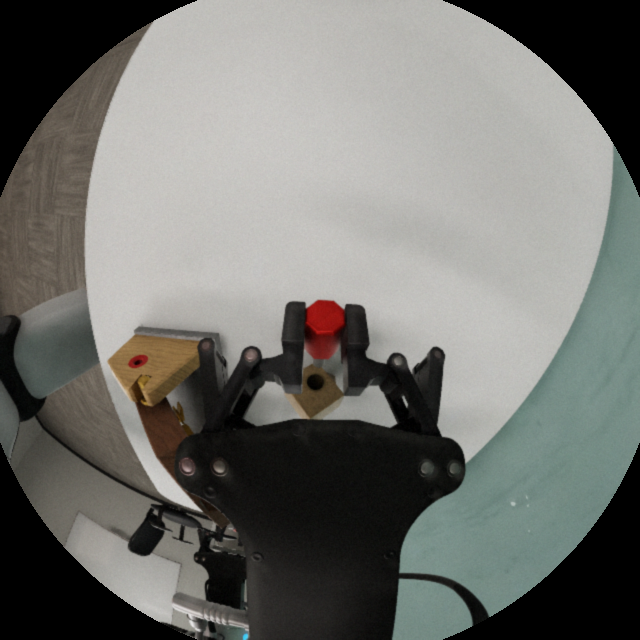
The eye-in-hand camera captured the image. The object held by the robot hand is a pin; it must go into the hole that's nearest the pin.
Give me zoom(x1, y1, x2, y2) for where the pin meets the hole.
zoom(260, 310, 360, 410)
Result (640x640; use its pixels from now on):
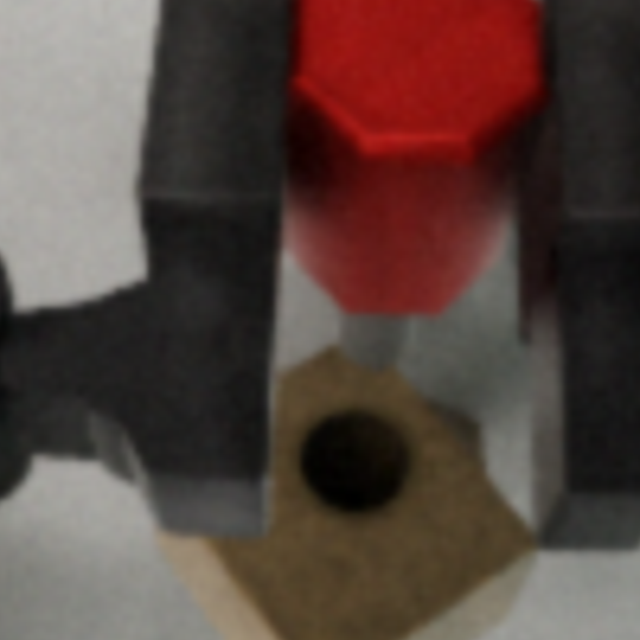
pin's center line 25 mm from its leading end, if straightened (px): [397, 185]
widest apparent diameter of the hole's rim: 112 px
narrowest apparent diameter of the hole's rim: 100 px
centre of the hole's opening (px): [355, 460]
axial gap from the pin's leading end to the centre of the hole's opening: 28 mm
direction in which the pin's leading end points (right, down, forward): [-0.06, 0.49, 0.87]
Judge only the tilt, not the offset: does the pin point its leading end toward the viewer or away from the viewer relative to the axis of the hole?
away
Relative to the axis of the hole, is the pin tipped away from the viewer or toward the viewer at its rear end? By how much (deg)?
toward, 9 degrees
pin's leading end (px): [373, 337]
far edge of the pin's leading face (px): [378, 303]
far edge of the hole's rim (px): [363, 411]
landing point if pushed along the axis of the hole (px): [354, 459]
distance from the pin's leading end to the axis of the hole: 0 mm
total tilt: 9 degrees
